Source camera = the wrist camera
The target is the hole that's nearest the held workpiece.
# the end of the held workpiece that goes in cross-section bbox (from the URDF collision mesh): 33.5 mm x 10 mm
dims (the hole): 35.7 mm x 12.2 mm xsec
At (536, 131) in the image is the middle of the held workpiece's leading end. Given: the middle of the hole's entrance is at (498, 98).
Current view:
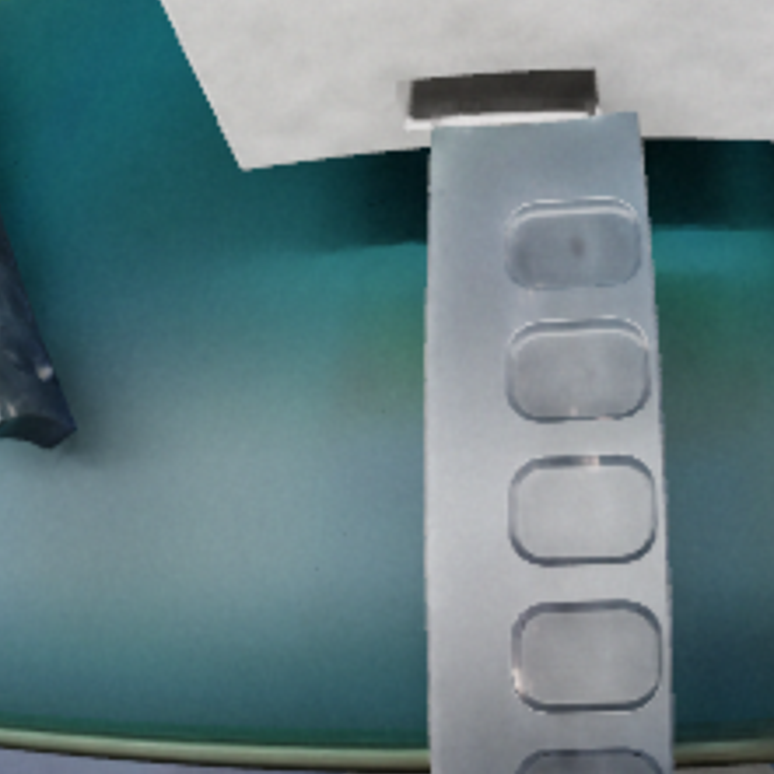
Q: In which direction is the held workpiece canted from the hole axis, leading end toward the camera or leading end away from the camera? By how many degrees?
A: toward, 13°

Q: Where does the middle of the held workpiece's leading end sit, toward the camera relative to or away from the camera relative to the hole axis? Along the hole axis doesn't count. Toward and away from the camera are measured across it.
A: toward

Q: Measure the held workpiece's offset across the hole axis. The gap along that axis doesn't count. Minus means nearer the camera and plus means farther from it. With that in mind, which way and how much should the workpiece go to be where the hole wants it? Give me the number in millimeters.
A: +2.4 mm

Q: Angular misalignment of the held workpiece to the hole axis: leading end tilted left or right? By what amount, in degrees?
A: left, 1°

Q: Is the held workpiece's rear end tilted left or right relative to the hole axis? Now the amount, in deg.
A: right, 1°

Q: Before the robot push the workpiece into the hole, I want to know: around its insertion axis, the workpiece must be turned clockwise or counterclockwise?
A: Clockwise

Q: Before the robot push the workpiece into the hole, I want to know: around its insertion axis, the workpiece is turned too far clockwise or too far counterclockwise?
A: Too far counterclockwise

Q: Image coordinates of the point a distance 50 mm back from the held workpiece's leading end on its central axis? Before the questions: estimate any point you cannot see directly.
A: (545, 419)

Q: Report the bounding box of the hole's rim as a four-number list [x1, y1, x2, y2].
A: [392, 68, 600, 130]

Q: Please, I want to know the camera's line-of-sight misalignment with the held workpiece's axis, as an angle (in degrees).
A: 55°

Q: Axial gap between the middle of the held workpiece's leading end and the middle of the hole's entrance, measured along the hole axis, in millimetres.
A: 11.9 mm

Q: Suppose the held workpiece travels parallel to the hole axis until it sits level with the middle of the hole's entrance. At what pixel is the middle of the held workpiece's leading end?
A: (536, 88)

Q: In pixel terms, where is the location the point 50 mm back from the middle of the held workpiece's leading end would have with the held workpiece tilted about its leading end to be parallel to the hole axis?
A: (540, 389)
